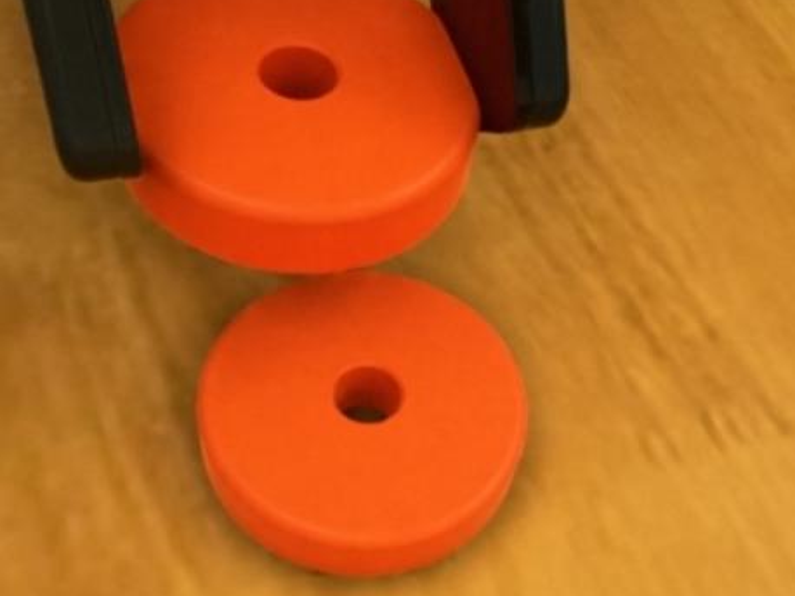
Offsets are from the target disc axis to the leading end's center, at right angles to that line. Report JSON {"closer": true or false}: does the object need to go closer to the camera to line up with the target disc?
{"closer": true}

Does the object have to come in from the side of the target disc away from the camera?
Yes

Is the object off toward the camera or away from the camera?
away from the camera

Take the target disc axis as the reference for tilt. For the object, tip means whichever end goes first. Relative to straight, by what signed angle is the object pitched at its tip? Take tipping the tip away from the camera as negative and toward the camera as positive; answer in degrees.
-2°

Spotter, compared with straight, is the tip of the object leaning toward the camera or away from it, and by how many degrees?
Away from the camera, 2°

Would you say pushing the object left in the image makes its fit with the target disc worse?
Yes

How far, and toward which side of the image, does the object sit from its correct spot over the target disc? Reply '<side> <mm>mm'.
left 9.1mm
